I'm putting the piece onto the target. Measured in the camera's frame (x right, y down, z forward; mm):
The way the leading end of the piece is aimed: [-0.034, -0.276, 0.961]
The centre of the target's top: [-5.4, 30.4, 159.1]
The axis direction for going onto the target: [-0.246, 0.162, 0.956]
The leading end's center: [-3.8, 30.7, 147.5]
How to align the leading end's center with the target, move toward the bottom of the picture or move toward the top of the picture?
Up
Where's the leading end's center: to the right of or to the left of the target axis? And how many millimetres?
Left, 1.3 mm
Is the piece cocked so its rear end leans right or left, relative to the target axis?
Left
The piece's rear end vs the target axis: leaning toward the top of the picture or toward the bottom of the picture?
Down
